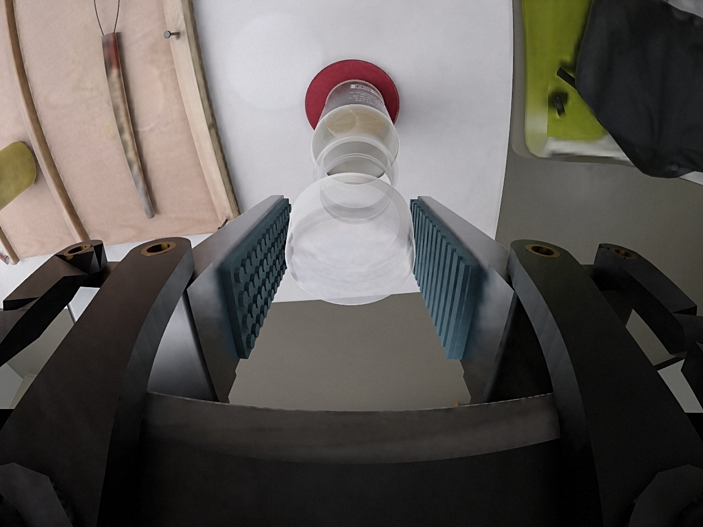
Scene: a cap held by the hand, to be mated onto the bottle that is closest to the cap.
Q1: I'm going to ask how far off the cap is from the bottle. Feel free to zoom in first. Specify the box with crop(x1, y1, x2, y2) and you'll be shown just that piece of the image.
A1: crop(250, 70, 490, 310)
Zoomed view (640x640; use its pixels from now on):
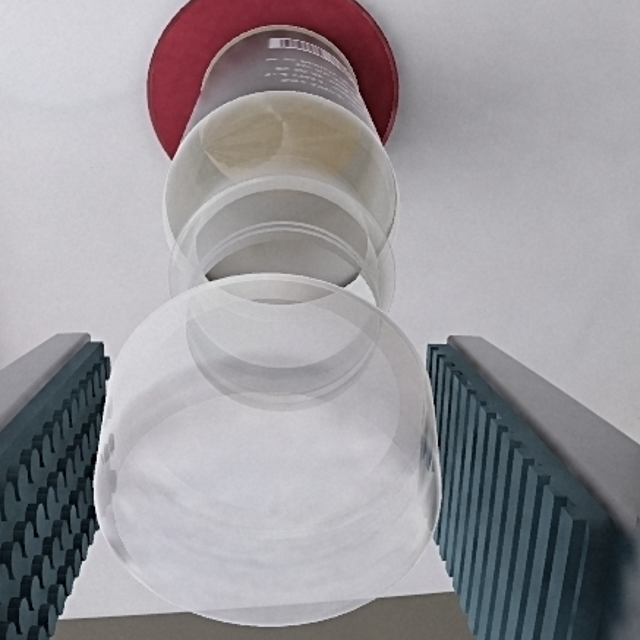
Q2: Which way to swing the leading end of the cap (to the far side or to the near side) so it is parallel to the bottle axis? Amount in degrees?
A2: 3.2° to the far side
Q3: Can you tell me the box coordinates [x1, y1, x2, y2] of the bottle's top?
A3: [184, 230, 381, 404]
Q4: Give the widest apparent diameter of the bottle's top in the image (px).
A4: 199
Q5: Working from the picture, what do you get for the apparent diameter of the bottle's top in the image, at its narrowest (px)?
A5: 174
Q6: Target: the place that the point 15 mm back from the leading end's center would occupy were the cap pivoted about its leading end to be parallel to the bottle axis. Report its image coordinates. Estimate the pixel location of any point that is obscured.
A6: (268, 483)
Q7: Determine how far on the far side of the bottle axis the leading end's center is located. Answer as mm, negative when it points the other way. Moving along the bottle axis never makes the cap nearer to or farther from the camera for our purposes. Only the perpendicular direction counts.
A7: -5
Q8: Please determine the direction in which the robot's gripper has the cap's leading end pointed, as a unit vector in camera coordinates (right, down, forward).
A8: [0.01, -0.68, 0.73]
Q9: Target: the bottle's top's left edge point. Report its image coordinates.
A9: (182, 322)
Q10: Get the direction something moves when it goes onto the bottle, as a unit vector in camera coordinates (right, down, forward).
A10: [0.01, -0.64, 0.77]
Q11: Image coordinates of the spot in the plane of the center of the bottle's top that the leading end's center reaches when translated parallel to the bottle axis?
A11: (271, 297)
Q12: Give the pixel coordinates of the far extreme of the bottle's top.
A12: (282, 406)
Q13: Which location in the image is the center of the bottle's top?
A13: (282, 322)
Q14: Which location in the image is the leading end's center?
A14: (269, 413)
